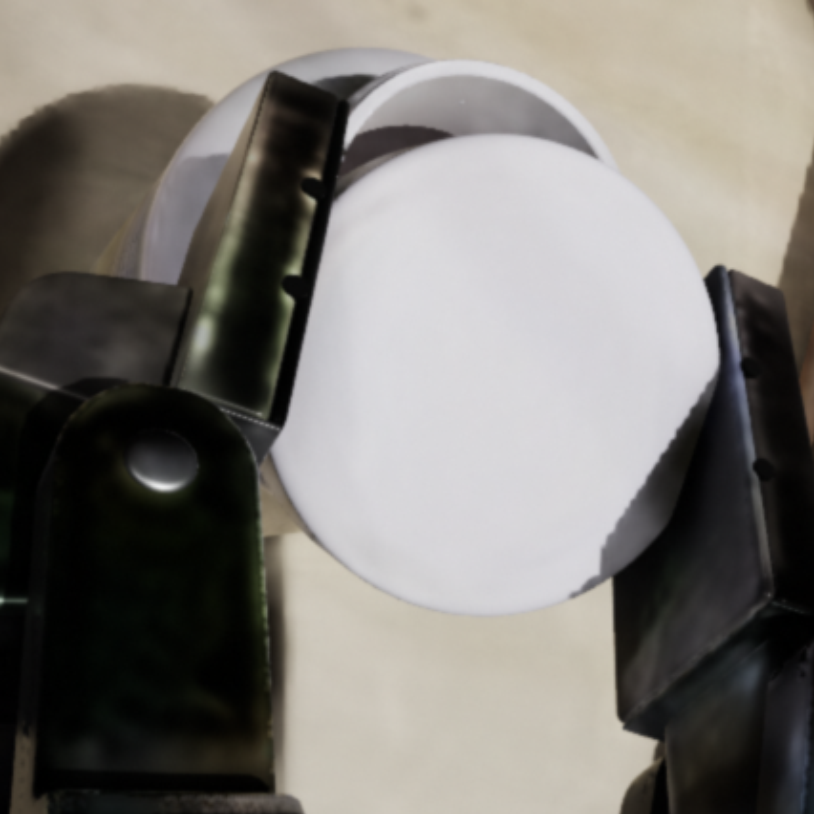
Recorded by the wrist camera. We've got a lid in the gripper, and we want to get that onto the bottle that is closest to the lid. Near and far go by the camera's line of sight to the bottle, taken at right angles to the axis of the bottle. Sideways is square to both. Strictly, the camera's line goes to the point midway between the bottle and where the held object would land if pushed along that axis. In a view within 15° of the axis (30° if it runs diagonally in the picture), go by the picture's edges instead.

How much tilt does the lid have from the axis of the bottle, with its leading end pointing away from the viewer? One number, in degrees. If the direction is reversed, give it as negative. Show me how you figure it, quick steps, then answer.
Leading end at (464, 366)
10 mm back along its center line: (498, 373)
If it were straight, that would be at (512, 348)
The difference has a component of 21.5 px toward the viewer
At about 10.87 px/mm, that's 21.5 / 10.87 = 2.0 mm
Its back end leans asin(2.0 / 10) = 12° that way, so its leading end points away from the viewer
So: 12

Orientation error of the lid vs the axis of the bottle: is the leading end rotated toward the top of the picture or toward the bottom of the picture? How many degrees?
Up, 8 degrees

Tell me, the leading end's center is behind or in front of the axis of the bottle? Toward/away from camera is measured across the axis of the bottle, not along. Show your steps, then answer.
Leading end at (464, 366), bottle at (487, 224)
Gap along the axis ≈ 7.3 mm
Pushed straight on, it lands at (434, 377)
Its miss has a component of 114.4 px toward the viewer
Scale that way ≈ 9.35 px/mm
Offset = 114.4 / 9.35 = 12.2 mm
So: In front
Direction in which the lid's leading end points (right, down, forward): [-0.31, 0.01, 0.95]
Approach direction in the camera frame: [-0.43, 0.21, 0.88]
